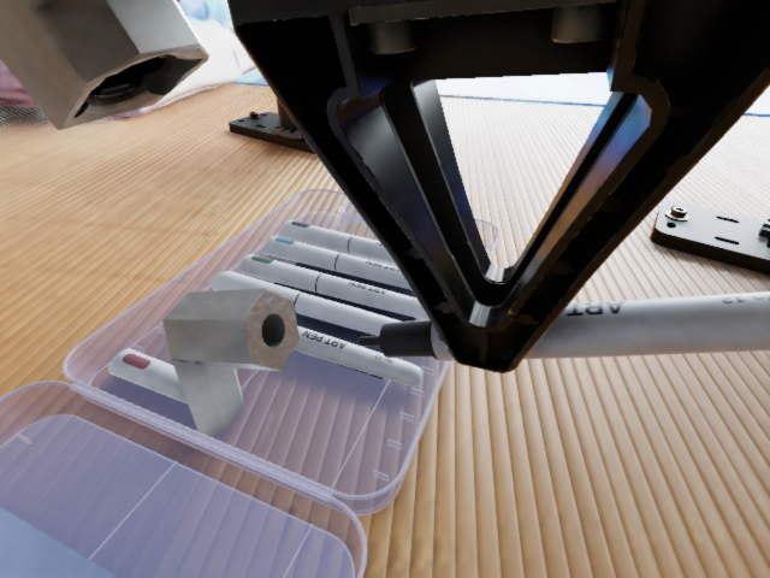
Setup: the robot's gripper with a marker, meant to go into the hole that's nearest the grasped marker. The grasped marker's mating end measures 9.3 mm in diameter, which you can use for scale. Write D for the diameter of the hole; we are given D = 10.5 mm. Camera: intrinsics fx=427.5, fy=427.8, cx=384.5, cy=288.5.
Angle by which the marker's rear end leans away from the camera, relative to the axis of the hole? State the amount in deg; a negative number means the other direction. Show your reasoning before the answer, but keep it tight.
If it were straight, the marker would be seen about 59° from end-on
It's seen about 55° from end-on
Its rear end leans 59 - 55 = 4° towards the camera, so its leading end points away from the camera
Answer: -4
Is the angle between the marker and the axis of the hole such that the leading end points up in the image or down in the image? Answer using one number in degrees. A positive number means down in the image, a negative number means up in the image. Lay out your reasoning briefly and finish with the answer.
Leading end at (358, 341)
50 mm back along its center line: (549, 330)
If it were straight, that would be at (552, 346)
The difference has a component of 16.0 px up in the image
At about 4.61 px/mm, that's 16.0 / 4.61 = 3.5 mm
Its rear end leans asin(3.5 / 50) = 4° that way, so its leading end points down in the image
Answer: 4
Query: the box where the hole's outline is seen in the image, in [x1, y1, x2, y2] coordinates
[261, 313, 284, 347]
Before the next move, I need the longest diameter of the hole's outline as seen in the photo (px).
34 px
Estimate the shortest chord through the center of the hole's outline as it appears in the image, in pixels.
23 px
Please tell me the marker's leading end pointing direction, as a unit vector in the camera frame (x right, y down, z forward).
[-0.86, 0.11, 0.51]
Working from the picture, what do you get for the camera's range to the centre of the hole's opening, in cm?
13.9 cm
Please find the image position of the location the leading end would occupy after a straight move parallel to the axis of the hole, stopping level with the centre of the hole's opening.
(271, 339)
